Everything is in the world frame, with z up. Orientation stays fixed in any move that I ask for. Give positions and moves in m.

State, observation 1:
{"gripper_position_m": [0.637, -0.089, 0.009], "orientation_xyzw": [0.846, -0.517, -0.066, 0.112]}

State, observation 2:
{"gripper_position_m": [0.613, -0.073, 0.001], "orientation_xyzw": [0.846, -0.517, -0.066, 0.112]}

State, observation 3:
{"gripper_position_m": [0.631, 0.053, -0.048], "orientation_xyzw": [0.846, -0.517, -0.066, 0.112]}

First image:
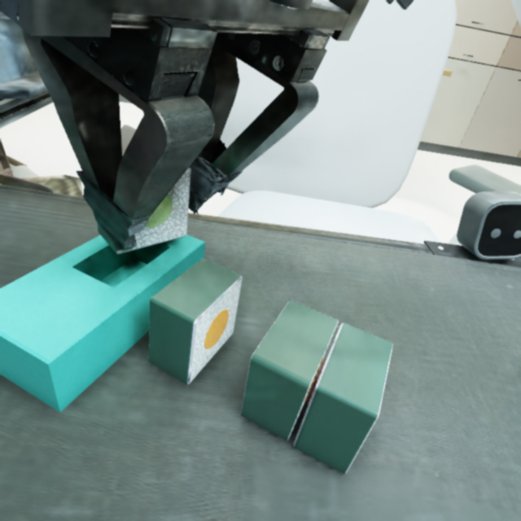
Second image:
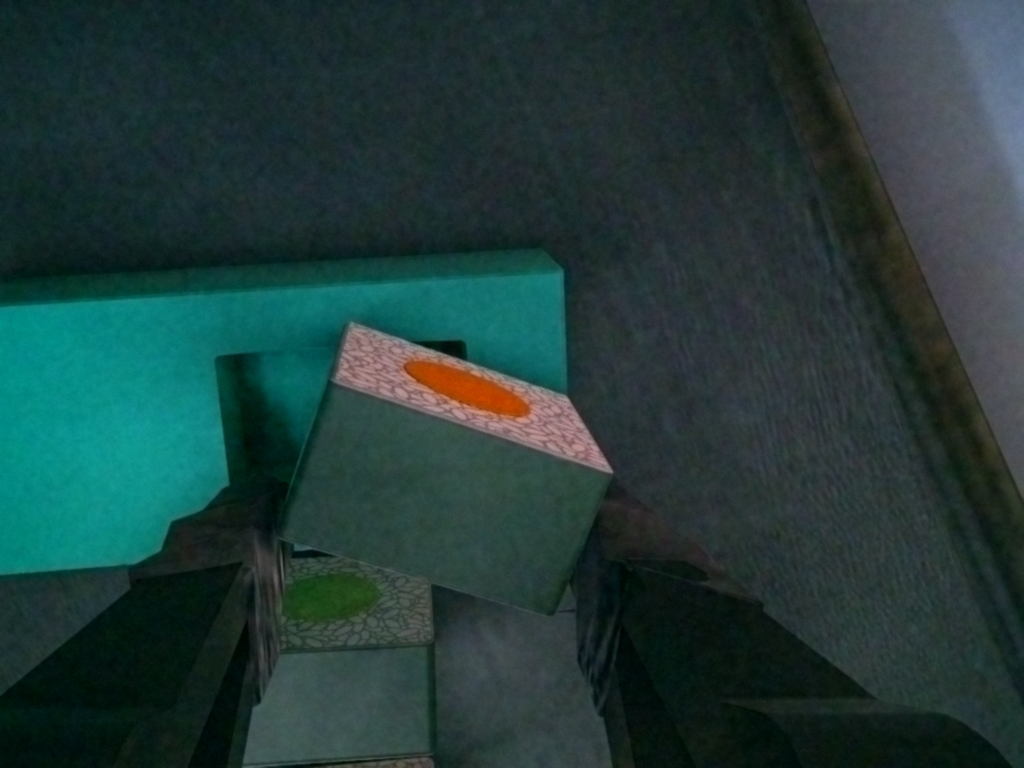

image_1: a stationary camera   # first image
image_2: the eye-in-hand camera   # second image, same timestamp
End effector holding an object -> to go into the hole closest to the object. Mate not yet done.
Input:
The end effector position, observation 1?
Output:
[0.637, -0.089, 0.009]
